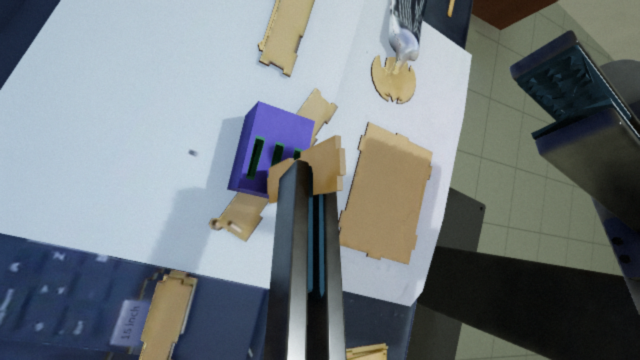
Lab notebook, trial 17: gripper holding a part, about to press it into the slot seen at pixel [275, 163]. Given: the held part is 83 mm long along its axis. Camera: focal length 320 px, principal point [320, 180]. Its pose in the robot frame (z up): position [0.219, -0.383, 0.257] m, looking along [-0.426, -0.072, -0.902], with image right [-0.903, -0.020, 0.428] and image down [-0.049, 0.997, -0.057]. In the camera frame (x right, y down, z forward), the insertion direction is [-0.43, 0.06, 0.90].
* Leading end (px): [269, 186]
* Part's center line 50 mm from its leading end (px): [304, 174]
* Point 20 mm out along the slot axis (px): [286, 159]
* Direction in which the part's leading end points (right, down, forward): [-0.46, 0.13, 0.88]
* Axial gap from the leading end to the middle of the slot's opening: 3 mm
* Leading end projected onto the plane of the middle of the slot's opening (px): [268, 186]
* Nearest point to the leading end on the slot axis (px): [277, 162]
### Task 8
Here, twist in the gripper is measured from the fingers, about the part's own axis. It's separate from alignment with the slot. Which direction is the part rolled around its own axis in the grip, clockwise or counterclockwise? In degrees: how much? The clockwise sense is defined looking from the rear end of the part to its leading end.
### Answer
Counterclockwise, 12 degrees
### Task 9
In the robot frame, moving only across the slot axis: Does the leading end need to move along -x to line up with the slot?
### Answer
Yes
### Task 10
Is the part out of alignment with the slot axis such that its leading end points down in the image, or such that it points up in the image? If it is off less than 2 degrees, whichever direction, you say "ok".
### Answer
Down
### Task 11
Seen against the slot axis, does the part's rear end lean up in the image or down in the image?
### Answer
Up
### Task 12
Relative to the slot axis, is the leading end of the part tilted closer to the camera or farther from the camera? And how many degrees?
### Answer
Closer, 3 degrees
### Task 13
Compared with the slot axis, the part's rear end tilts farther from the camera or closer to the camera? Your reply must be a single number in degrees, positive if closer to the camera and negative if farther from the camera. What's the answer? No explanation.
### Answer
-3
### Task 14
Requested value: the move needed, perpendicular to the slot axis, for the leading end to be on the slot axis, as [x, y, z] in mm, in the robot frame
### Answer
[-4.4, -14.4, 0.0]
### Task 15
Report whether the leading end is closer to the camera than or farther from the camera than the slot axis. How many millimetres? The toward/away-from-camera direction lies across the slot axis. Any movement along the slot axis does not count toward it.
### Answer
Closer, 8 mm
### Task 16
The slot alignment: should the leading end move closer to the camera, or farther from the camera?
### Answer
Farther
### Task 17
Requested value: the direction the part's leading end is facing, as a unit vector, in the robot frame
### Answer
[0.04, 0.07, -1.00]
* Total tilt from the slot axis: 5 degrees
